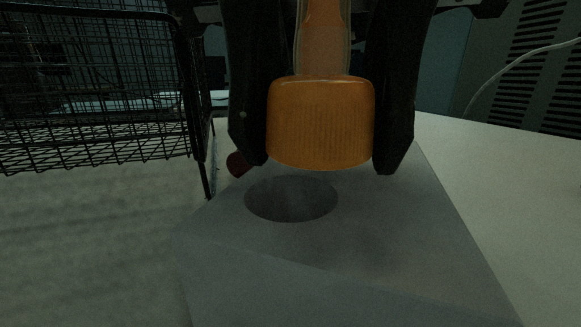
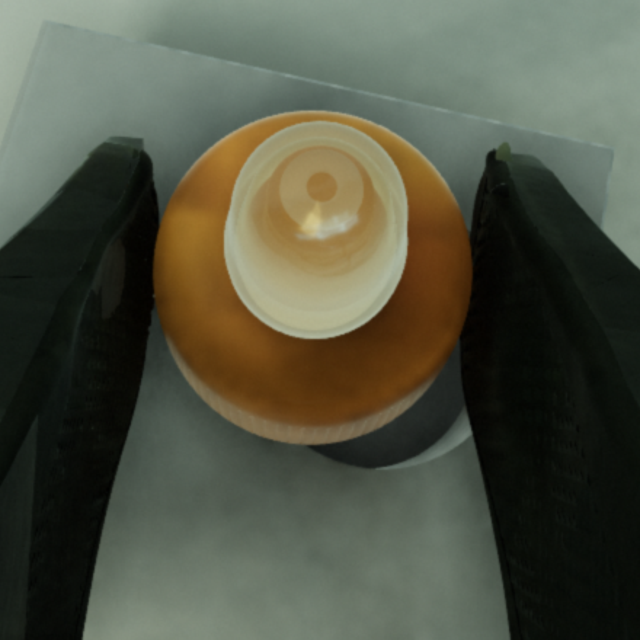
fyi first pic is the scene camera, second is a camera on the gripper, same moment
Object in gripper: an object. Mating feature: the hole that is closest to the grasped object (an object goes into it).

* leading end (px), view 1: [317, 149]
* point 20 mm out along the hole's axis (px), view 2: [394, 303]
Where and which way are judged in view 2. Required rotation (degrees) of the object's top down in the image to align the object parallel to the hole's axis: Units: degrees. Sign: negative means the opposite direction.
1
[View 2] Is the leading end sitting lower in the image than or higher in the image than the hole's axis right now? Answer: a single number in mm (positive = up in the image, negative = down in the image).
2
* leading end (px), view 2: [310, 287]
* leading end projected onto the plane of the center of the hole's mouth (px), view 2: [307, 309]
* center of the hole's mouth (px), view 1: [290, 194]
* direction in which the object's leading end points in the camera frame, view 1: [0.00, 0.92, 0.39]
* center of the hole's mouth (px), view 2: [379, 326]
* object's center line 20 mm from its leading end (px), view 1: [320, 82]
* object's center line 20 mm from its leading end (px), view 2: [312, 248]
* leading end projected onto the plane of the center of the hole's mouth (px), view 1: [315, 198]
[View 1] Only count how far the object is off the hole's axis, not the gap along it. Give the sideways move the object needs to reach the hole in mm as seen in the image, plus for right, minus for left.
-9 mm
